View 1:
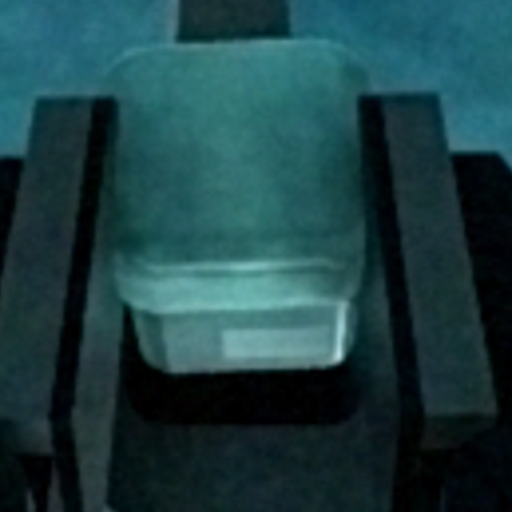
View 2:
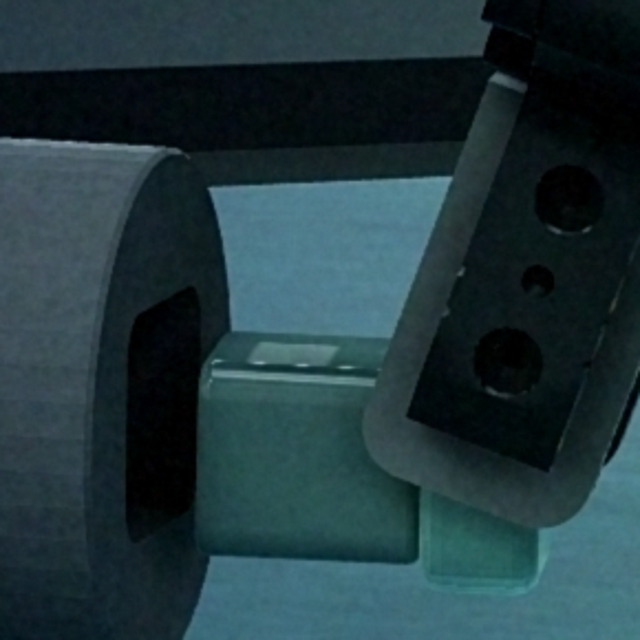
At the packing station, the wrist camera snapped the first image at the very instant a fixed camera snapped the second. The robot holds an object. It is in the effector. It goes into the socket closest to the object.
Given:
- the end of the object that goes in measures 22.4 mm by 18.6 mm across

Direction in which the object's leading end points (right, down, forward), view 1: [0.03, 0.50, 0.87]
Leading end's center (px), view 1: (245, 291)
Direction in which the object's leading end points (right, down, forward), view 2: [-1.00, -0.05, 0.01]
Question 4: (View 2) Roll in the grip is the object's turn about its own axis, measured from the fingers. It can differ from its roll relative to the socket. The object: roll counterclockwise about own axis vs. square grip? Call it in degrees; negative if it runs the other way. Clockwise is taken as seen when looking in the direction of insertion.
2
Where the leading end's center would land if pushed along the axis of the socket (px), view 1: (240, 306)
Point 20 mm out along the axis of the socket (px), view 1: (268, 250)
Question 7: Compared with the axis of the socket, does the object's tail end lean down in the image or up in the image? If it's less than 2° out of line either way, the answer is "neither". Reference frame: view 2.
neither
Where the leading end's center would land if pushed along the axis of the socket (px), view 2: (164, 439)
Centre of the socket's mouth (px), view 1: (244, 328)
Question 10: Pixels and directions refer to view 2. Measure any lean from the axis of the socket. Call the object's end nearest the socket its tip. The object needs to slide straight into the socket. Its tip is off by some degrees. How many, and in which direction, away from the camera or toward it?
8 degrees, toward the camera.
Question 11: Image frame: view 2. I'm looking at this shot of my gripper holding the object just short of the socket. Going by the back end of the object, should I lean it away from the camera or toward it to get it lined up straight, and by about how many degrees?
Toward the camera, 8°
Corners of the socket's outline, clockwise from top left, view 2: (127, 320), (201, 279), (198, 503), (125, 551)
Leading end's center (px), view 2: (209, 441)
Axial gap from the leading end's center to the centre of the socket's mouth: 4.4 mm
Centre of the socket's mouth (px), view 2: (163, 413)
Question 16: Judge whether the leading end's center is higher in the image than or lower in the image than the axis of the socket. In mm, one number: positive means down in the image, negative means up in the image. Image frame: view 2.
2.4
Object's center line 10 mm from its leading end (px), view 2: (315, 446)
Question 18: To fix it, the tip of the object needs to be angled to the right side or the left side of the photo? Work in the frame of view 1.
It needs to be angled to the left side.
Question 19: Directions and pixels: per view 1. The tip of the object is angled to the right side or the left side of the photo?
It is angled to the right side.
